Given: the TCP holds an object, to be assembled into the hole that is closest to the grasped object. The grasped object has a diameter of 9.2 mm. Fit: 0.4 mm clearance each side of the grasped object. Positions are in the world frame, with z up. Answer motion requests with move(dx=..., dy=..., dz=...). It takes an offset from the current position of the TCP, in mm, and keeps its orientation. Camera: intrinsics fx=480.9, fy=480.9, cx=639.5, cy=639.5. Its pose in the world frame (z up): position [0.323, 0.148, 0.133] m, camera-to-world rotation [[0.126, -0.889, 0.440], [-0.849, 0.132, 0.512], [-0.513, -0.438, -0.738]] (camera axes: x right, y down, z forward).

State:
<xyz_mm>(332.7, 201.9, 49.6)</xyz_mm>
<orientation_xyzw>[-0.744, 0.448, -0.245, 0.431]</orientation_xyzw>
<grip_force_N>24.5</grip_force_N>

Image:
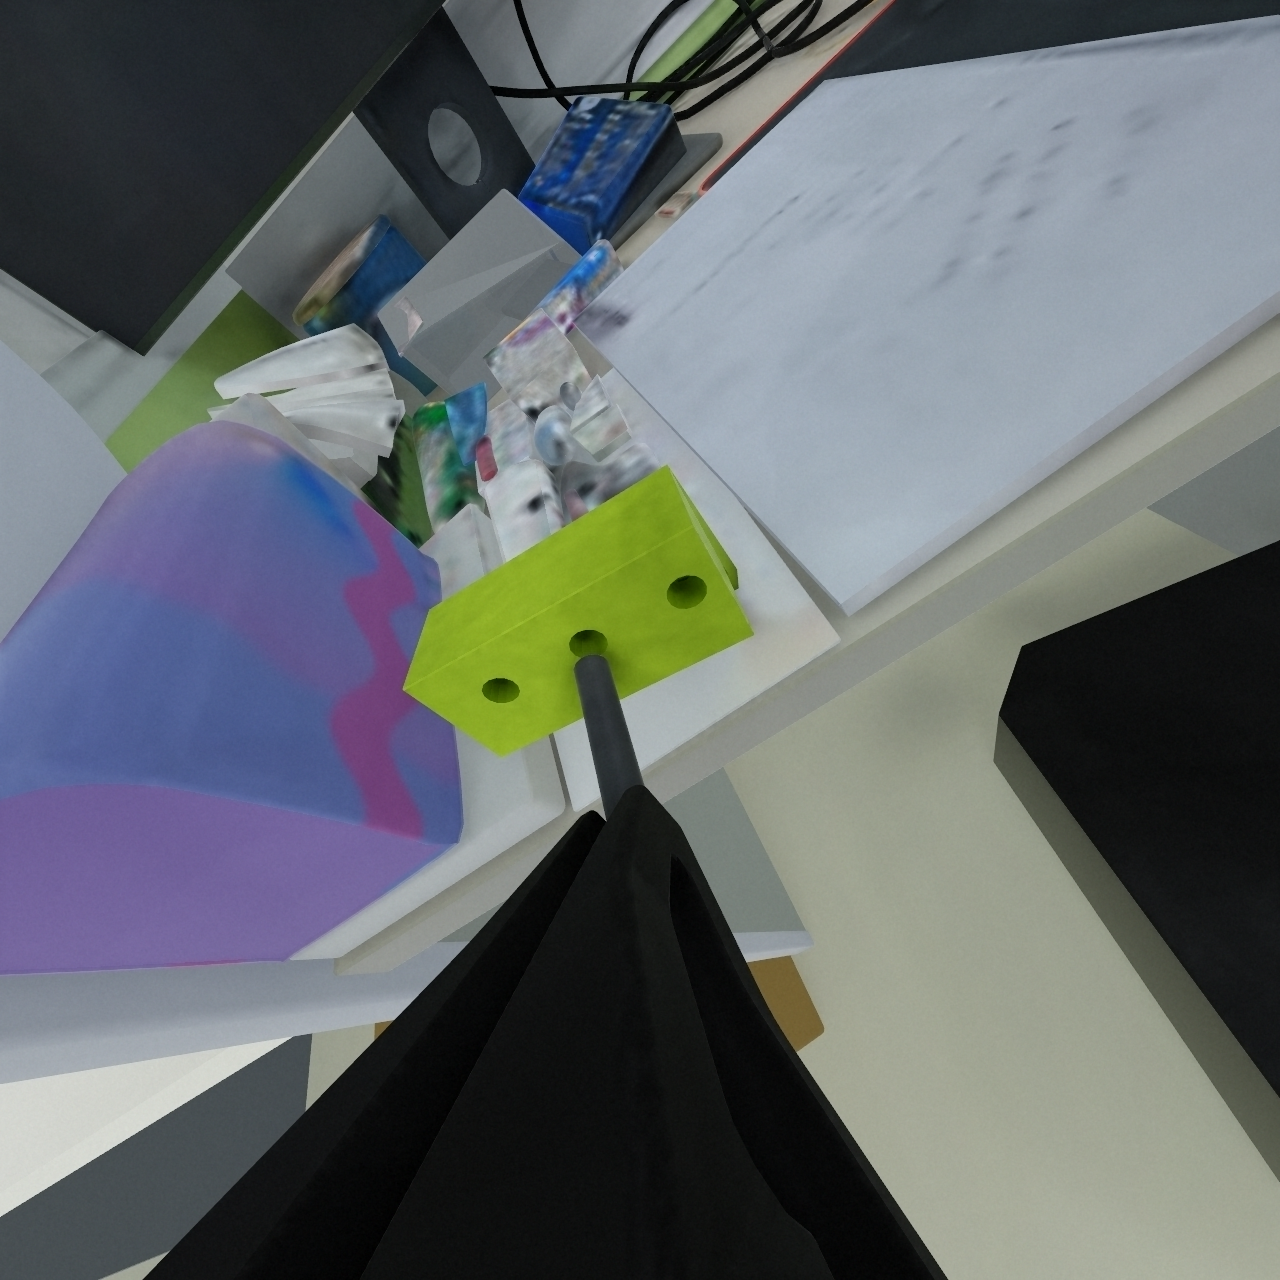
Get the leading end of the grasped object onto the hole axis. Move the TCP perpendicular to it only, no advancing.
move(dx=1.6, dy=-1.8, dz=3.7)
